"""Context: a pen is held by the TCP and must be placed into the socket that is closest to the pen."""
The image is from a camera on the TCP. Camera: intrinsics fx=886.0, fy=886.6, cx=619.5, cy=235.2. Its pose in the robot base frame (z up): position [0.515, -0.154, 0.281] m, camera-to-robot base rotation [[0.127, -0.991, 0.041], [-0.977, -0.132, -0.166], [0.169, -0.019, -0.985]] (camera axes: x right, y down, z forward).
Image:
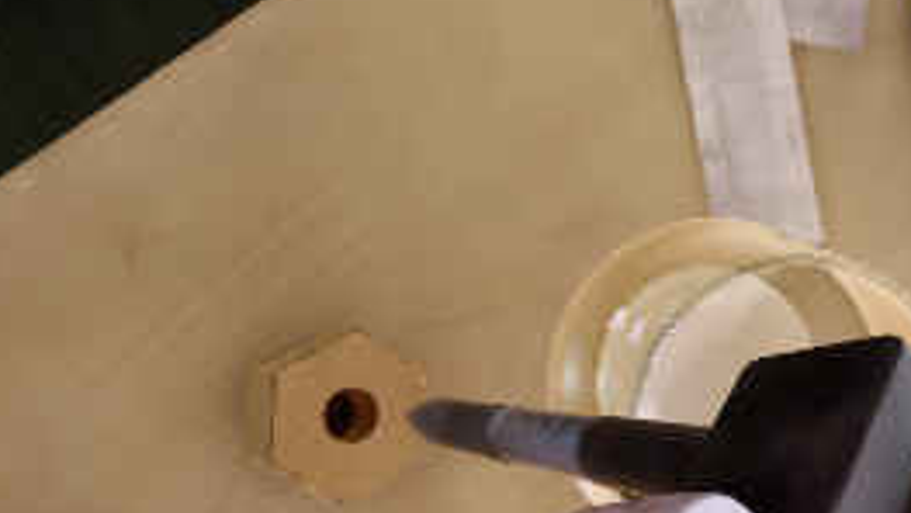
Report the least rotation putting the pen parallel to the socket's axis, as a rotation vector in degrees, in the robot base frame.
[-2, 2, 1]
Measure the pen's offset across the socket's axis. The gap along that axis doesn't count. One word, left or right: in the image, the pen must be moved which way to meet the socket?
left
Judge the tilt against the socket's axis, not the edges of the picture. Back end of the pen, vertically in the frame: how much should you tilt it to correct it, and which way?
2.3°, up
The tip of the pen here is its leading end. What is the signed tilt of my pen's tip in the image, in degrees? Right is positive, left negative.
-2.1°
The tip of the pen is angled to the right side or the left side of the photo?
It is angled to the left side.
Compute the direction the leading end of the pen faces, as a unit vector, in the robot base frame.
[-0.14, 0.38, -0.91]
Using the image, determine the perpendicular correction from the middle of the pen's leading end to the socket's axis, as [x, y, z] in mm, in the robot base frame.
[-0.4, 3.8, 1.5]
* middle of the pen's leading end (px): (408, 416)
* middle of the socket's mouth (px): (351, 415)
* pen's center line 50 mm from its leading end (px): (509, 433)
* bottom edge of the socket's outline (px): (350, 443)
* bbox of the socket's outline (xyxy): [323, 387, 378, 443]
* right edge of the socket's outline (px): (379, 414)
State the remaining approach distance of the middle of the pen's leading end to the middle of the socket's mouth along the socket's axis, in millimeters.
Can't tell exactly from nearly end-on: roughly 16 to 40 mm. A side view would help.
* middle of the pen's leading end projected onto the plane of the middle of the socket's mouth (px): (368, 413)
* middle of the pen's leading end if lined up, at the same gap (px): (390, 417)
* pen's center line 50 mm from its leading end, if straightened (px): (499, 421)
